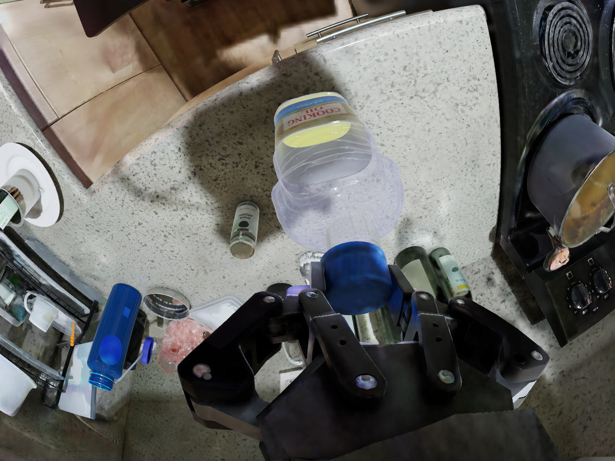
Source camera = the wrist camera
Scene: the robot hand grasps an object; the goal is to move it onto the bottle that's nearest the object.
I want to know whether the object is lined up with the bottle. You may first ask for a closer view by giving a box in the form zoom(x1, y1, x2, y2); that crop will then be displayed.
zoom(280, 210, 410, 340)
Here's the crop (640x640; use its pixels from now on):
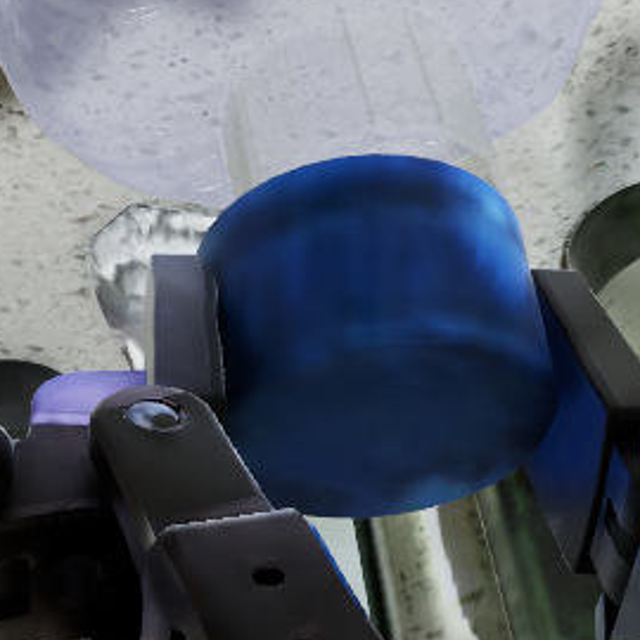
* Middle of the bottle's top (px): (378, 223)
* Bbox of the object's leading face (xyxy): [192, 148, 519, 348]

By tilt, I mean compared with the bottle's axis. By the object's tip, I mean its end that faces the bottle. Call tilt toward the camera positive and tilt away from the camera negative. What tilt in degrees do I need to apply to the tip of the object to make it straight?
-3°

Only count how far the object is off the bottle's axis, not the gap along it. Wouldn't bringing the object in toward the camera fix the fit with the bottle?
No
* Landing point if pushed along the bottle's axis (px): (345, 211)

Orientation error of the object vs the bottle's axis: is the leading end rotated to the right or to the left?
Right

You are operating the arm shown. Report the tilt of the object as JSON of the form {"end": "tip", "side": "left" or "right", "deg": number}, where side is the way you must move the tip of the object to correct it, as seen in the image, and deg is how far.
{"end": "tip", "side": "left", "deg": 5}
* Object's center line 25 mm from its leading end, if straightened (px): (396, 420)
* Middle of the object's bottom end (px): (357, 257)
